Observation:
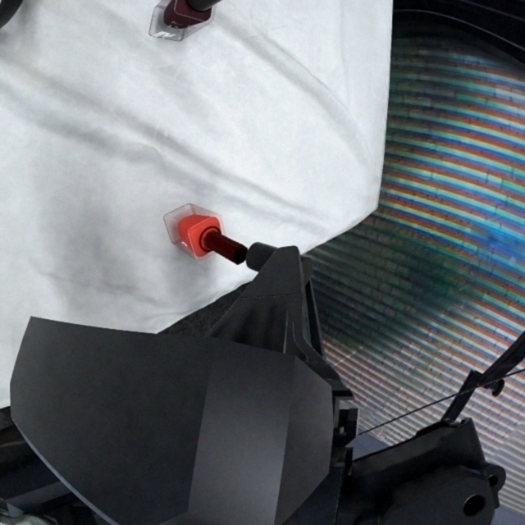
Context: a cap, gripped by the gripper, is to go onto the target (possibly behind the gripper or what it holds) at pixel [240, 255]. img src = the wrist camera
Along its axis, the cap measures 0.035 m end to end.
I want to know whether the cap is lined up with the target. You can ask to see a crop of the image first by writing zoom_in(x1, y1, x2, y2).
zoom_in(210, 210, 340, 340)
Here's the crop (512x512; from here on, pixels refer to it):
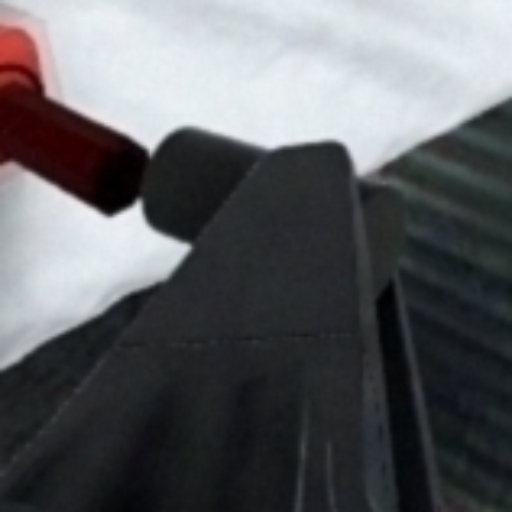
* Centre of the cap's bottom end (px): (178, 180)
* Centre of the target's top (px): (119, 177)
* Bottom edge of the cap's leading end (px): (156, 232)
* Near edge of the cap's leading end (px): (145, 162)
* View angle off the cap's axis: 52 degrees
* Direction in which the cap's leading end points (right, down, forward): [-0.76, -0.27, 0.59]
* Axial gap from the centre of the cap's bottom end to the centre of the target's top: 6.3 mm
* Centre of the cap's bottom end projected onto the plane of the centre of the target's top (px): (150, 166)

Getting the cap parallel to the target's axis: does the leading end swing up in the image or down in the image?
Up

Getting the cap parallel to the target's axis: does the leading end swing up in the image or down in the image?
Up

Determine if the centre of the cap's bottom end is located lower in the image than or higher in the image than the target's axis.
Higher

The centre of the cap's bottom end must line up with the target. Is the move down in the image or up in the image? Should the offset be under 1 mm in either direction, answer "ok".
Down

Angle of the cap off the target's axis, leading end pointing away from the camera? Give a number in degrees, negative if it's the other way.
-3

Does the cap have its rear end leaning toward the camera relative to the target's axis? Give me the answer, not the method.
No

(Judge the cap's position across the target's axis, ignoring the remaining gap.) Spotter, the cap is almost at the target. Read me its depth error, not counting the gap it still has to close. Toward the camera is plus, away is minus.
-5.0 mm
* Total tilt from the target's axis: 7 degrees
